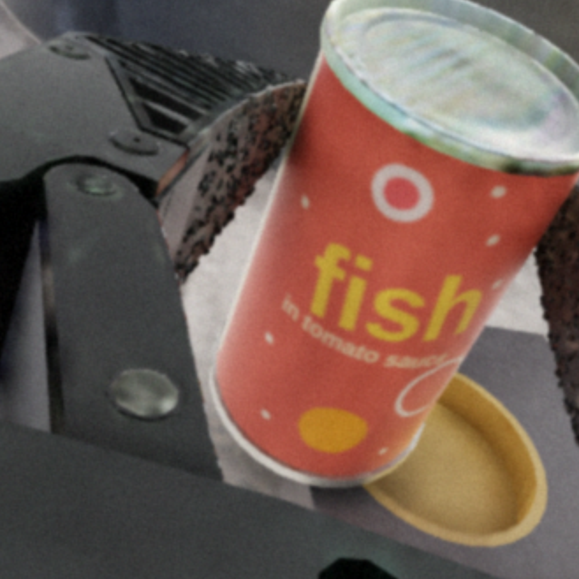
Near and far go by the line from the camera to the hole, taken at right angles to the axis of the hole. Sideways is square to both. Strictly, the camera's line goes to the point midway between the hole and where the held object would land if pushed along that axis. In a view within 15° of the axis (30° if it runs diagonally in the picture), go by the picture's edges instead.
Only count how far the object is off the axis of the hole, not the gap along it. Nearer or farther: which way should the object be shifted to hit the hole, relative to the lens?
Farther
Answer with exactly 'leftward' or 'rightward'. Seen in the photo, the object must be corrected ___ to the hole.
rightward
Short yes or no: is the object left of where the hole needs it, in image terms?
Yes
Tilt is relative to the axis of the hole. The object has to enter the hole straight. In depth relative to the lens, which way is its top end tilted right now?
Toward the lens
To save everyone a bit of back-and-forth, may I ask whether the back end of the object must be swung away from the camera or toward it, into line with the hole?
Away
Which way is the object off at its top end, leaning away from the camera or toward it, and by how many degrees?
Toward the camera, 12°
